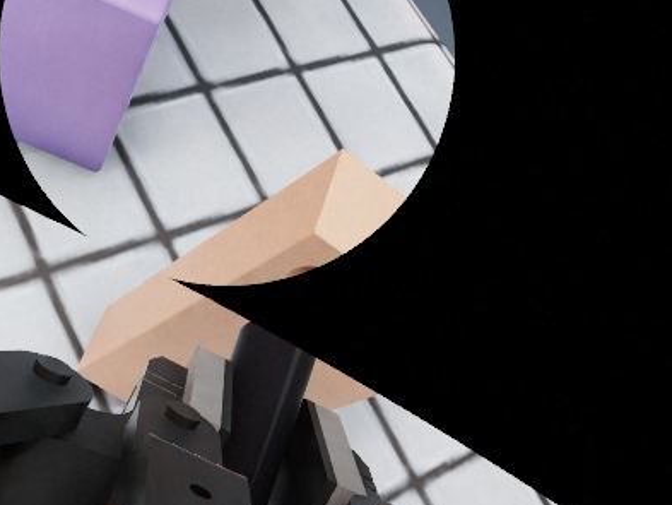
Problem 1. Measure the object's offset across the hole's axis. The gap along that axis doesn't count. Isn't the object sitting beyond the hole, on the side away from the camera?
Yes
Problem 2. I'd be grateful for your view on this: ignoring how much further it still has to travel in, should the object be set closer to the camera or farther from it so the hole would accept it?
closer
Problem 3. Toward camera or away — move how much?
3 mm toward the camera.
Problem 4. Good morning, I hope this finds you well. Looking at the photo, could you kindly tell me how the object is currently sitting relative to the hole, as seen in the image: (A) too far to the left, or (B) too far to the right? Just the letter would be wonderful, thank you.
A
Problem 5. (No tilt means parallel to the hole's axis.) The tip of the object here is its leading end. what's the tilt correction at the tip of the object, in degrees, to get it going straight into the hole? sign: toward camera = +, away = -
+6°
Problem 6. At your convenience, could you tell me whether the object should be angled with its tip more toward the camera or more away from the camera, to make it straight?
Toward
